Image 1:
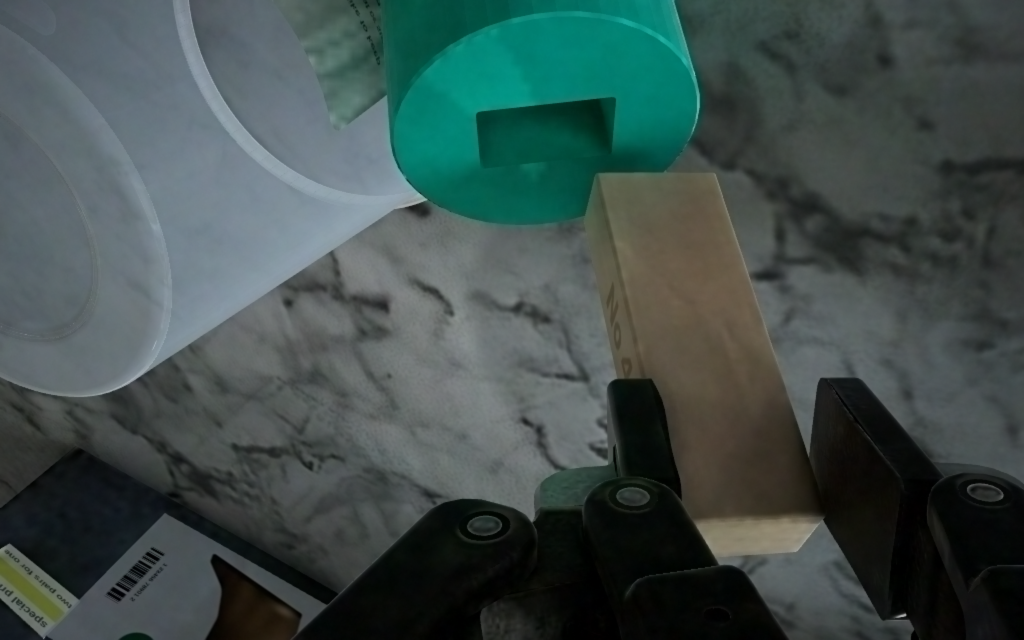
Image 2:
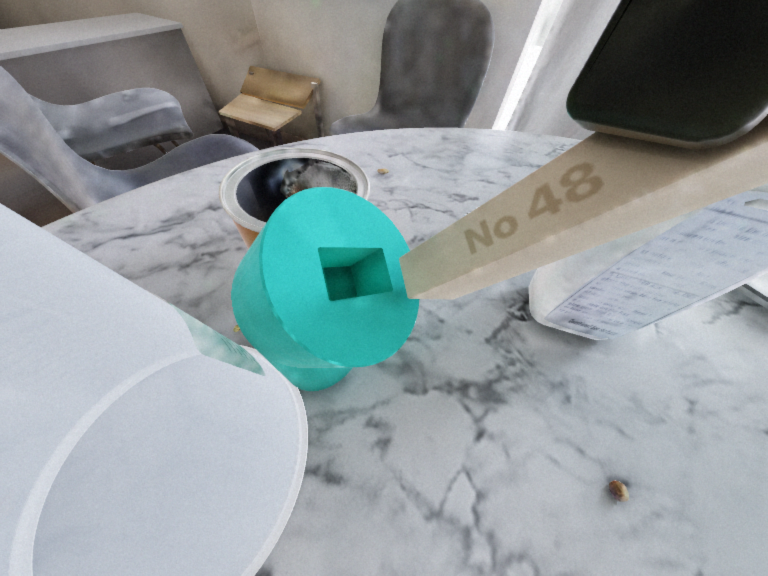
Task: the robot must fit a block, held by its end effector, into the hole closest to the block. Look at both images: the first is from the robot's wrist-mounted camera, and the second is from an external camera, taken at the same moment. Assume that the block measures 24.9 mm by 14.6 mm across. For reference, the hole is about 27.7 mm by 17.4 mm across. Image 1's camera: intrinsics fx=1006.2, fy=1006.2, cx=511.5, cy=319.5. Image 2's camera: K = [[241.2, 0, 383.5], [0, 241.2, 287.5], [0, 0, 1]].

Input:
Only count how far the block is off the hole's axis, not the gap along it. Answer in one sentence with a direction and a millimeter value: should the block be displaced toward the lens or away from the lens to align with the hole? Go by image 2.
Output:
It should be displaced 17 mm toward the lens.

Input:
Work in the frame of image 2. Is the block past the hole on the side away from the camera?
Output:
Yes

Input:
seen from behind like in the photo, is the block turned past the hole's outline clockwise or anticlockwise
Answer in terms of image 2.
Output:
clockwise

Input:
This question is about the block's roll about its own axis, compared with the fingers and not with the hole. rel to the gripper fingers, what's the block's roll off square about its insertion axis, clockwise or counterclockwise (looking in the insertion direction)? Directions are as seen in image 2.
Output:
clockwise

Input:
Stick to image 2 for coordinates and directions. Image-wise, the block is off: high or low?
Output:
Low

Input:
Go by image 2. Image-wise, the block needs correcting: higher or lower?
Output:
Higher

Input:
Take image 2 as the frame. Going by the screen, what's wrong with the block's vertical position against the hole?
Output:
It's low

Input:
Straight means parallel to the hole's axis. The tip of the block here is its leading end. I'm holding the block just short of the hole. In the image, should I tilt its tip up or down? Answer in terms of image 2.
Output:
Up

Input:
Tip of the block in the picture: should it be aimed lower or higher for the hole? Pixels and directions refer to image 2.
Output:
higher
